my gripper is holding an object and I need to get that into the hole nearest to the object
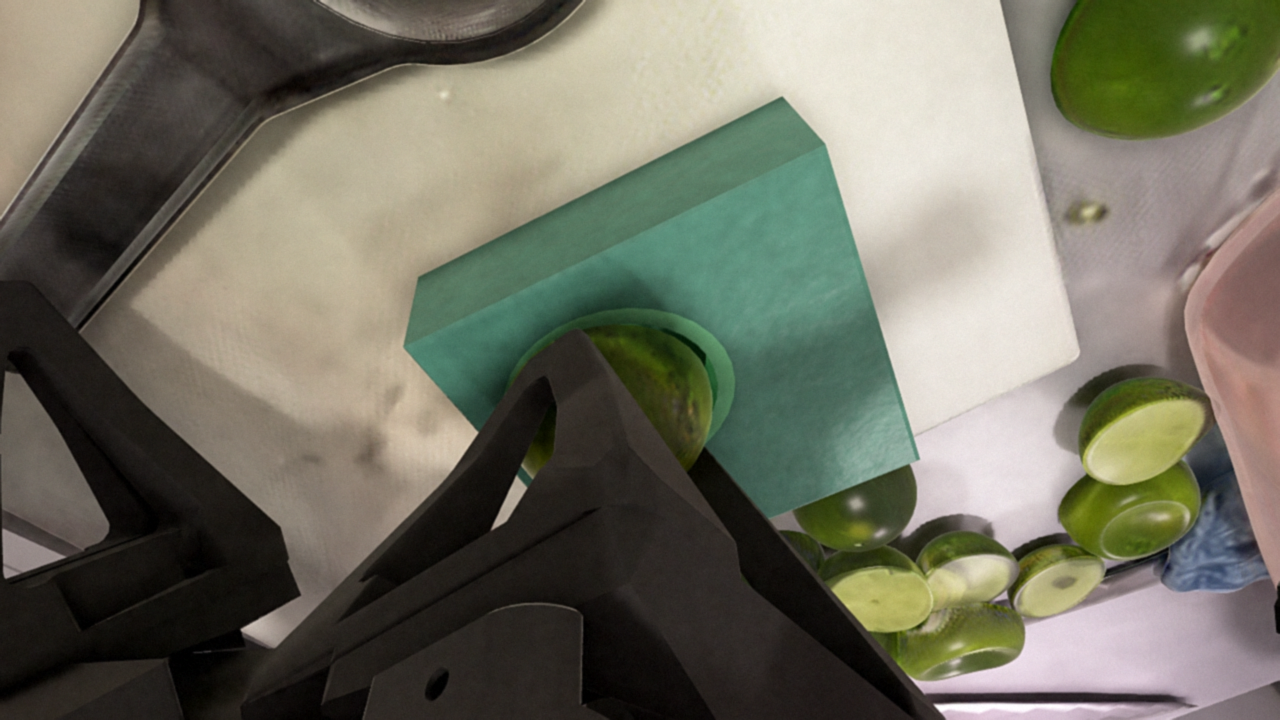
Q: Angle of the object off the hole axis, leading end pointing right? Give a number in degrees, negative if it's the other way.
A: 0
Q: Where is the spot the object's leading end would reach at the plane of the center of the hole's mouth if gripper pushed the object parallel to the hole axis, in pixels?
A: (605, 385)
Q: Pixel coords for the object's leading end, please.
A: (609, 406)
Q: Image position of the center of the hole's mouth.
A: (621, 402)
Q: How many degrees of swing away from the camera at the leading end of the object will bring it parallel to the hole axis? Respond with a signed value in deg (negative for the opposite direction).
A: -1
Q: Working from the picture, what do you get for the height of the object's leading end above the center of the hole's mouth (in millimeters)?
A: 7 mm
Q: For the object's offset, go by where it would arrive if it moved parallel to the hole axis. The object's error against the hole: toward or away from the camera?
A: Toward
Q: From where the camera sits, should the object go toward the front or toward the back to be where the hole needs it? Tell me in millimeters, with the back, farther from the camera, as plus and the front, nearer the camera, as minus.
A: +6 mm
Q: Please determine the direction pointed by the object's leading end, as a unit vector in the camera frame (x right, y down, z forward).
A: [-0.13, -0.59, 0.79]
